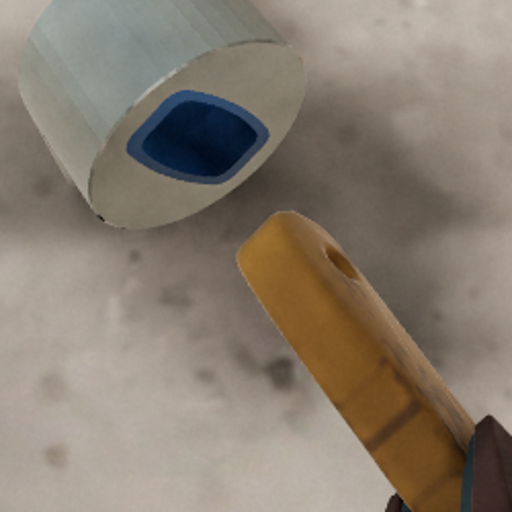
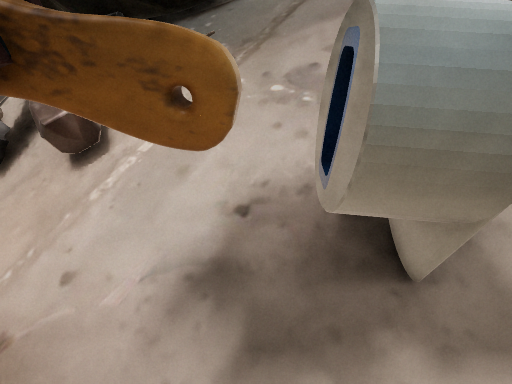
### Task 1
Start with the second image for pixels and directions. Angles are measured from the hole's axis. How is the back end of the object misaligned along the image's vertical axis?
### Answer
Tilted up

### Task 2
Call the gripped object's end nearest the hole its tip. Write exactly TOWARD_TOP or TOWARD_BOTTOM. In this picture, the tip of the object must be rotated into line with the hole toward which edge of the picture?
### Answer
TOWARD_TOP

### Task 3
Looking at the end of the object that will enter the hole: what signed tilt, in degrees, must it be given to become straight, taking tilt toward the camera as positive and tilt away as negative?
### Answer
3°

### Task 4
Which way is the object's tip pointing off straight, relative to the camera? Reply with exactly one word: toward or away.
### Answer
away
